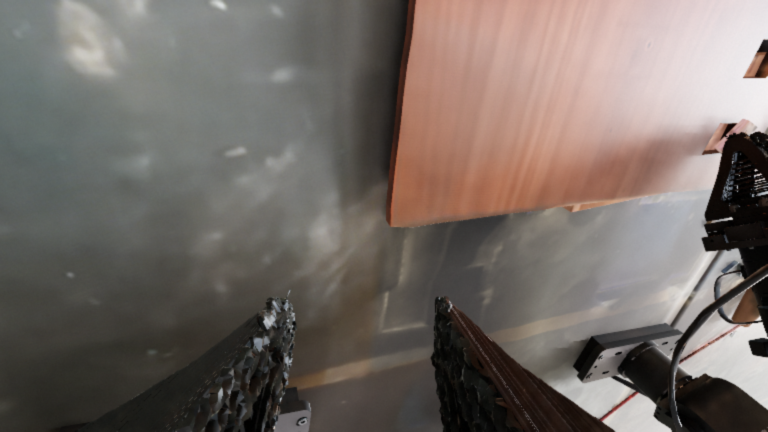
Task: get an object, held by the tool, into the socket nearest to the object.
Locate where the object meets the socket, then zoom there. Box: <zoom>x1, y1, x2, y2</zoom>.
<zoom>668, 90, 768, 190</zoom>
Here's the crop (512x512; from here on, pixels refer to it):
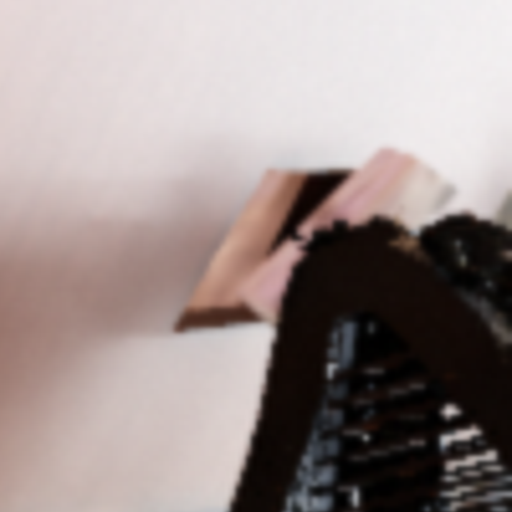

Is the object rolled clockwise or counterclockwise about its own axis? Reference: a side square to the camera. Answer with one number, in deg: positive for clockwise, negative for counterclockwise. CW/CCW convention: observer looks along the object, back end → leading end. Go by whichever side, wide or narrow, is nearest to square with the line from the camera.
9

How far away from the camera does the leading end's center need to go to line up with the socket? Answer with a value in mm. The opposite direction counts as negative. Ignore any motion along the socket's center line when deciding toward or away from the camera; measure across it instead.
1

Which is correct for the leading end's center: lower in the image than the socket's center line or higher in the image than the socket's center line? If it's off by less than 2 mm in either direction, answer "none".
Higher

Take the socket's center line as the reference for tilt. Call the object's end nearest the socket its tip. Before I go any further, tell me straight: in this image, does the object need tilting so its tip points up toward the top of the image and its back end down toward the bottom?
No
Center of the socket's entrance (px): [274, 248]
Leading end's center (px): [327, 235]
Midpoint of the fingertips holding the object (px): [380, 231]
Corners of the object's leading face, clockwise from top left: [387, 134], [425, 176], [272, 329], [230, 294]
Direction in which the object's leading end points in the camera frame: [-0.31, -0.58, 0.75]
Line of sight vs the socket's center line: 65 degrees
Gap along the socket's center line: 7 mm
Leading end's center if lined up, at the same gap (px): [315, 259]
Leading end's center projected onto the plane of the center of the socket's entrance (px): [286, 225]
